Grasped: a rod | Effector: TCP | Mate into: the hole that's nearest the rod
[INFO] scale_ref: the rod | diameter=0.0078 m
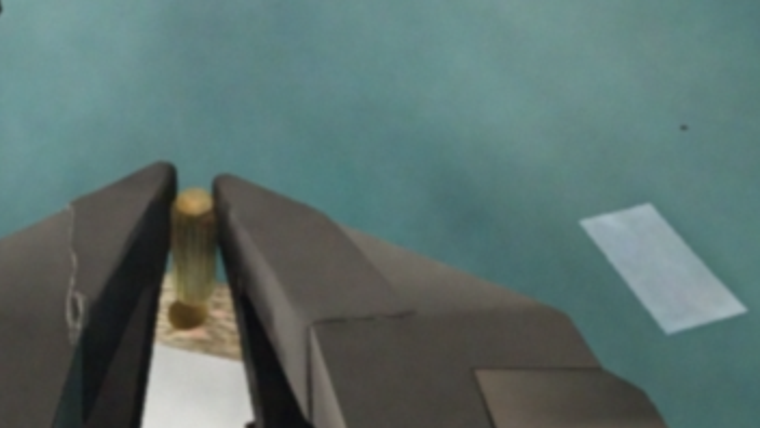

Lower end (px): [193, 292]
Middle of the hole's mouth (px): [188, 312]
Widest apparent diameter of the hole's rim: 44 px
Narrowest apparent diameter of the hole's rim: 35 px
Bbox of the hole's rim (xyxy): [167, 294, 209, 331]
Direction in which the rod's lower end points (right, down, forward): [0.01, 0.74, 0.67]
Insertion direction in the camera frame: [0.27, 0.73, 0.63]
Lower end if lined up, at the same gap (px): [177, 287]
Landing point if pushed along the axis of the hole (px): [204, 318]

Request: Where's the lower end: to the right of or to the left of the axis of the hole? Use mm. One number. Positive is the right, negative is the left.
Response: 2.4

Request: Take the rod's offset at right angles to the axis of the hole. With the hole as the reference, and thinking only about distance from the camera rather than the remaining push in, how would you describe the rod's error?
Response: Closer to the camera than the target

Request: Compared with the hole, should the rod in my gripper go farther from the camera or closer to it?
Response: It should go farther from the camera.

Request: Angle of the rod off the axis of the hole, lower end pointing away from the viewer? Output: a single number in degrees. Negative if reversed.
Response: 6
